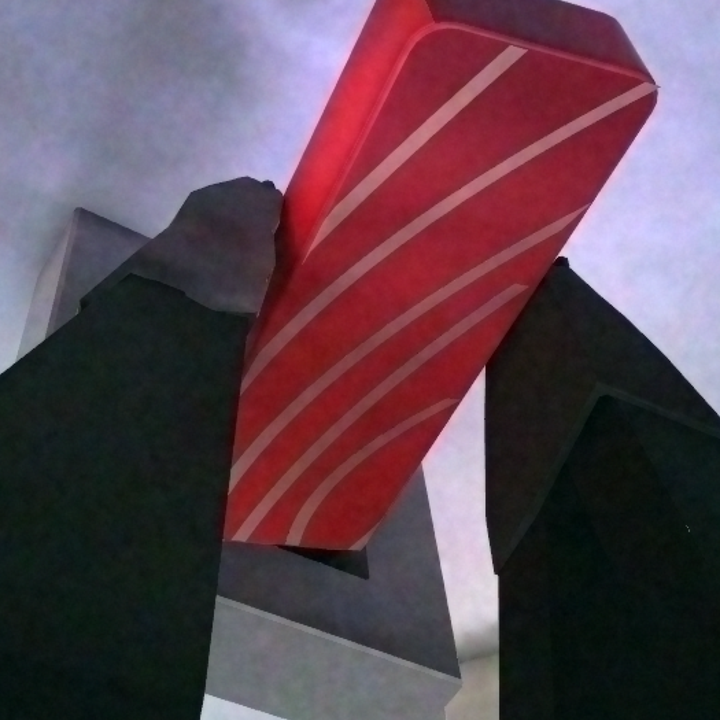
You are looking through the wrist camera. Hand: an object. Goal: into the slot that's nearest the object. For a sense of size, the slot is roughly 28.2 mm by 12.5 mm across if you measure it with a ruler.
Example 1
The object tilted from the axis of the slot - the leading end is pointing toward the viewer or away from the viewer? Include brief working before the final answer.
If it were straight, the object would be seen about 54° from end-on
It's seen about 42° from end-on
Its tail end leans 54 - 42 = 12° toward the viewer, so its leading end points away from the viewer
Answer: Away

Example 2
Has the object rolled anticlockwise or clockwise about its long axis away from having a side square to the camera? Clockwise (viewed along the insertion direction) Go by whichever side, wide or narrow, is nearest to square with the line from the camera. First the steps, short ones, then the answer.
Across its leading end, its midline runs from (162,501) to (351,518)
Square to the camera, that would run from (173,459) to (347,560)
So it's rolled about 31° anticlockwise
Answer: Anticlockwise

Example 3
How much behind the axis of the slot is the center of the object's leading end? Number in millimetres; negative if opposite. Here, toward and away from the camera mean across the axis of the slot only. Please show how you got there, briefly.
Leading end at (260,510), slot at (278,515)
Gap along the axis ≈ 9.3 mm
Pushed straight in, it lands at (225,559)
Its miss has a component of 67.5 px toward the viewer
Scale that way ≈ 4.77 px/mm
Offset = 67.5 / 4.77 = 14.2 mm
Answer: -14.2

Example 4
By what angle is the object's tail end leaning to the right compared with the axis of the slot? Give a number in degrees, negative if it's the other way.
-4

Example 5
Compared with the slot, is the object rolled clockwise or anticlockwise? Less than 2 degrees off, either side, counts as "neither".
Anticlockwise

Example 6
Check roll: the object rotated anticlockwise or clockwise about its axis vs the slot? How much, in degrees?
10 degrees anticlockwise

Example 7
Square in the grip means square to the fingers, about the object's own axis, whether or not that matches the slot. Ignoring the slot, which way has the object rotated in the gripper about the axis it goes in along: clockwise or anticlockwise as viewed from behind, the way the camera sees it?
anticlockwise

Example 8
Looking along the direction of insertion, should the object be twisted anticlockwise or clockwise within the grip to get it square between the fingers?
clockwise

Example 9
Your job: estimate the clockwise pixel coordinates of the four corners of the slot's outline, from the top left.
(187,449), (362,516), (369,581), (183,513)

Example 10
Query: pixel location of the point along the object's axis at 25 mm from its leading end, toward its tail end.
(335,377)

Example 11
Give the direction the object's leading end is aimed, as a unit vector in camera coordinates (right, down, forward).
[-0.40, 0.73, 0.55]

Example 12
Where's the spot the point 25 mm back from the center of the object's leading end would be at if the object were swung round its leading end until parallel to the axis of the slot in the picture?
(362,364)
